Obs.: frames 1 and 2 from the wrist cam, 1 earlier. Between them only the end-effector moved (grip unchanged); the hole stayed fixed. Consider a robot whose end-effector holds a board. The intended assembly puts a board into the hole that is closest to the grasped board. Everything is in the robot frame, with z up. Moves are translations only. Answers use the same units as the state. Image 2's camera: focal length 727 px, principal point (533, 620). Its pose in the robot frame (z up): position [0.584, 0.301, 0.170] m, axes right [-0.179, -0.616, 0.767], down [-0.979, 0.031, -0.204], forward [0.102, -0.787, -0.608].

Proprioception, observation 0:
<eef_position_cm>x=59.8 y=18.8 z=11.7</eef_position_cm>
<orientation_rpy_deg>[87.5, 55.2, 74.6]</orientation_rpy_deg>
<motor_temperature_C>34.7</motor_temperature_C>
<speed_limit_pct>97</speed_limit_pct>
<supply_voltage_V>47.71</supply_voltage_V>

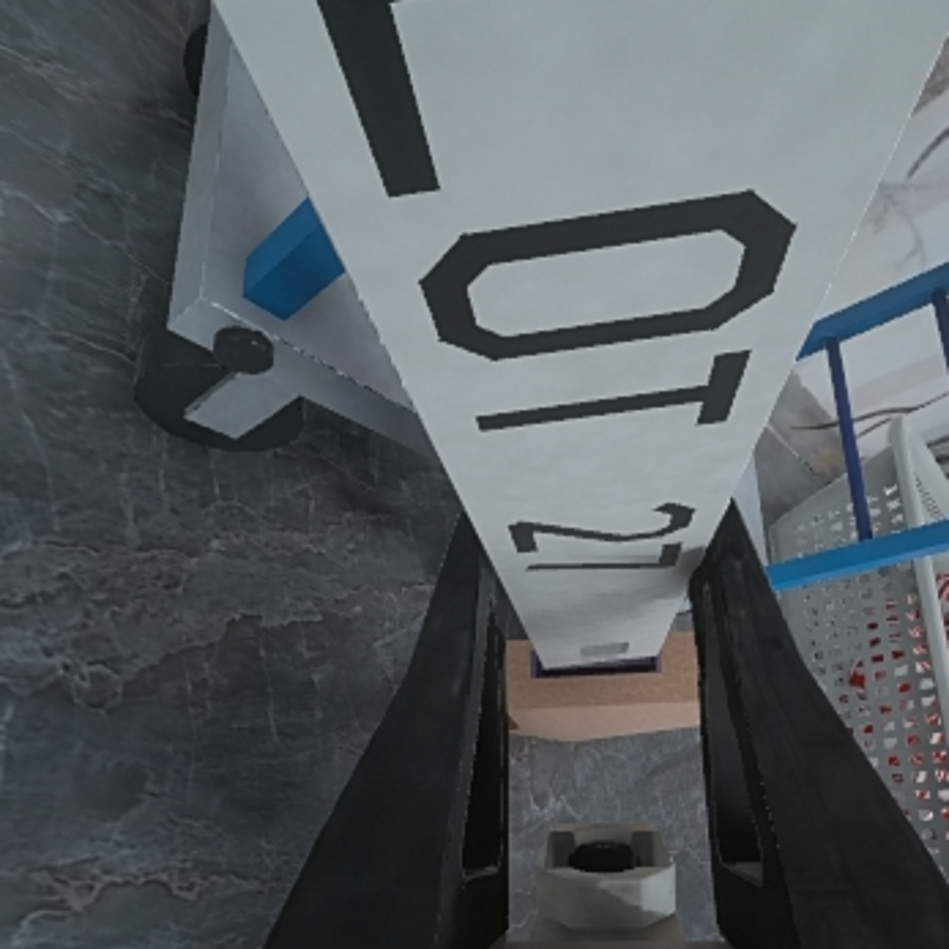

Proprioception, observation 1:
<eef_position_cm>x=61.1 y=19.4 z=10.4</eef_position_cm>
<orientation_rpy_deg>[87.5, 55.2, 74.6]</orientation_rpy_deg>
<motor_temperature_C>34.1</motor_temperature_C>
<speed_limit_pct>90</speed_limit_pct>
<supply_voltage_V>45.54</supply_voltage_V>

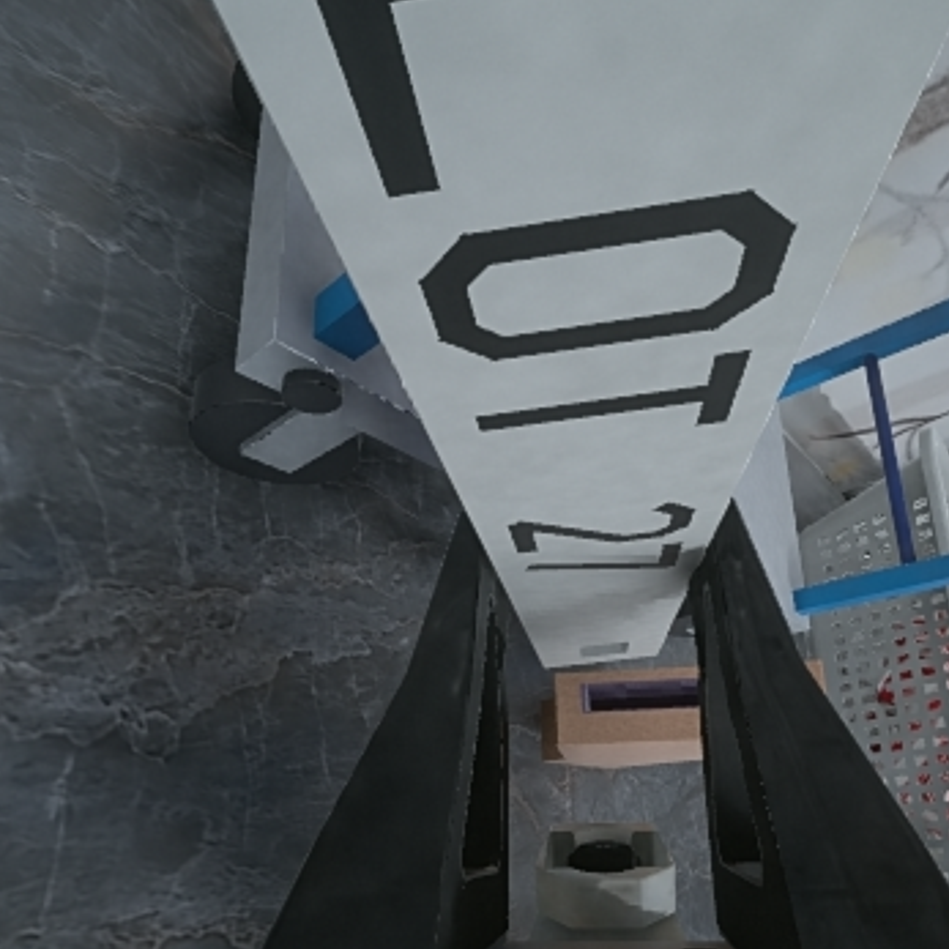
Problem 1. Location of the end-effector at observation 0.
x=59.8 y=18.8 z=11.7
